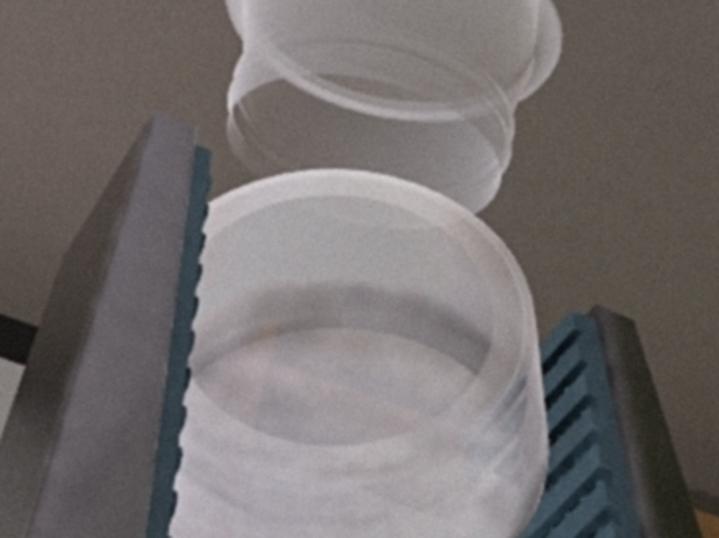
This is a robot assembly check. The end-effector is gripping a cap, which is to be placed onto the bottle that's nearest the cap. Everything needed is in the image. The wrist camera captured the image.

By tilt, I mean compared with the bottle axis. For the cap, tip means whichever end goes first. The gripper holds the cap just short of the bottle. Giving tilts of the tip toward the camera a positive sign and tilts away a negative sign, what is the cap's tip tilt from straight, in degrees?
-25°
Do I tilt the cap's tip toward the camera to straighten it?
Yes.
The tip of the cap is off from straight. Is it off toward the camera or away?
away
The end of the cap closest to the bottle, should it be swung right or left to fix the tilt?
It should be swung right.
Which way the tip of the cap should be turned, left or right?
It should be turned to the right.
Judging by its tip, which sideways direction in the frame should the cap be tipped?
Right
